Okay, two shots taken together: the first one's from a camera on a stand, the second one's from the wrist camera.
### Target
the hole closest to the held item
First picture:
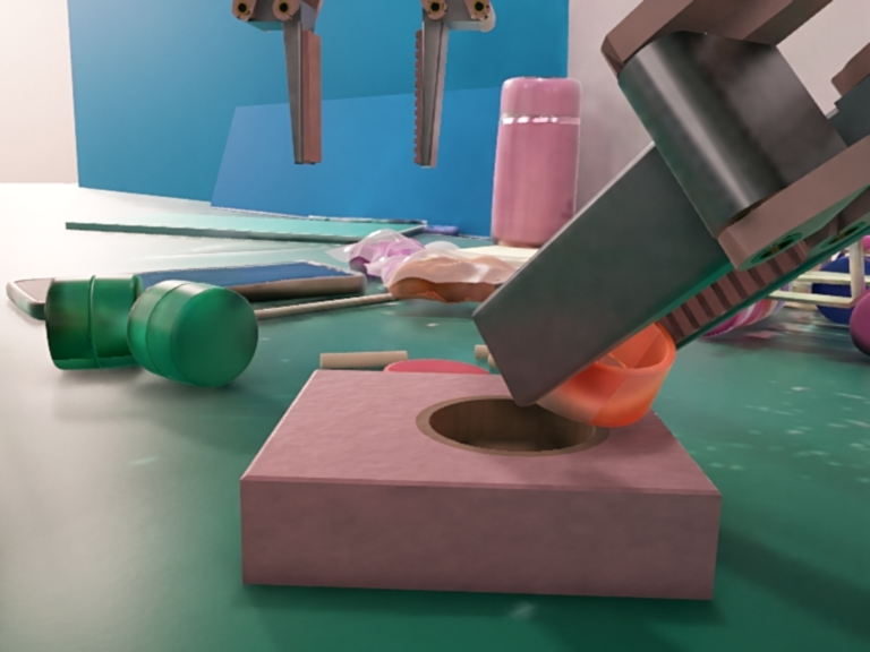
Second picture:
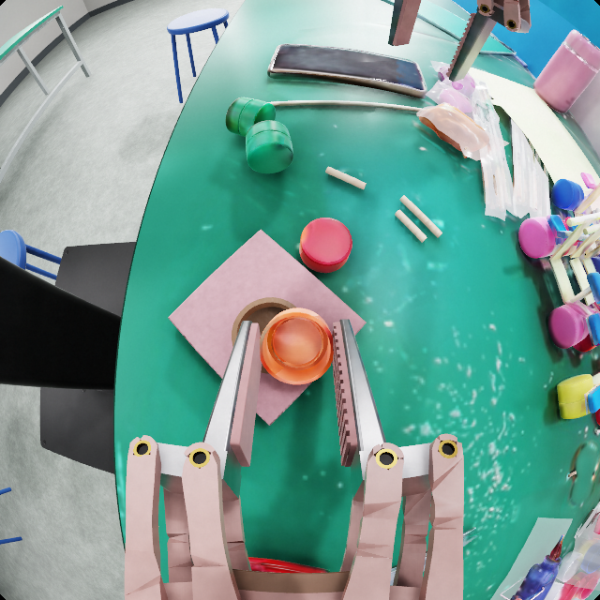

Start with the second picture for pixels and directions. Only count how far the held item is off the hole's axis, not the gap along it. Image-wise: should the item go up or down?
Up

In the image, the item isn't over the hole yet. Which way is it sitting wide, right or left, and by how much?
Right, 14 mm

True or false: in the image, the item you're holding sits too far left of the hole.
False

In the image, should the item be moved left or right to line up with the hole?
Left

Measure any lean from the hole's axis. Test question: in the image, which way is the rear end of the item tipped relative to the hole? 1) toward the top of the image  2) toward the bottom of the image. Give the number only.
2

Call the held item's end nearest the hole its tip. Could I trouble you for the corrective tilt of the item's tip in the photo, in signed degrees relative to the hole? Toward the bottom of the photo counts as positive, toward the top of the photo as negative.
+21°

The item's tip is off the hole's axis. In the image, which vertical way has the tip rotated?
Up
